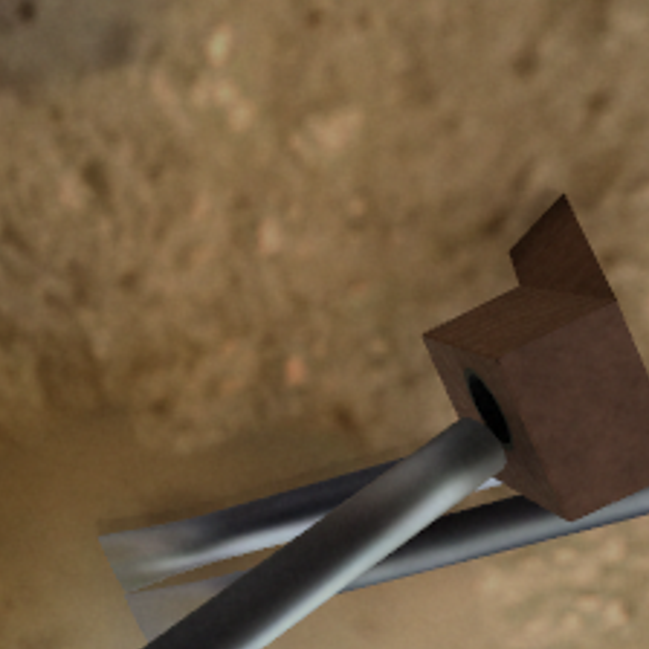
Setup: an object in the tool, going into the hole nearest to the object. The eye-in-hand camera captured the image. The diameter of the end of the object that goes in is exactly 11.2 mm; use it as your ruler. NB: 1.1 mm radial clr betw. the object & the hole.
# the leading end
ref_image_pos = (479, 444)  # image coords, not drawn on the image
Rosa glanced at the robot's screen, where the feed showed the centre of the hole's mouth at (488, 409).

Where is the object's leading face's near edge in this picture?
(495, 435)

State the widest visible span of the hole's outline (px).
79

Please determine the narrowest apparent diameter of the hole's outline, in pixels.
19

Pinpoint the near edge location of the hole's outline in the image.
(497, 404)

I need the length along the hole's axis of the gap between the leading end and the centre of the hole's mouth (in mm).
4.2

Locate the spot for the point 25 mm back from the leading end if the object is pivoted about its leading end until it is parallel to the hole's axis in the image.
(345, 508)

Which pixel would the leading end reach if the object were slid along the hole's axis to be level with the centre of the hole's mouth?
(502, 433)

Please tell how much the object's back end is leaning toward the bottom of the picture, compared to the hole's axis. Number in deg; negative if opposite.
9.4

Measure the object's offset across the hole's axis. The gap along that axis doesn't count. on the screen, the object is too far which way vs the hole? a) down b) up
a

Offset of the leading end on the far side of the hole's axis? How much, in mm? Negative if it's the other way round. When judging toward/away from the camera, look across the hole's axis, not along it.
-0.4

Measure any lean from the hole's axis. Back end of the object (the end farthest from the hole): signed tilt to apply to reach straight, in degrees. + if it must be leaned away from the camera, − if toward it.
19.0°

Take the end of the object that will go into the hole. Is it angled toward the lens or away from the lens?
Away from the lens

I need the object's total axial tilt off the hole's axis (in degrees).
21.1
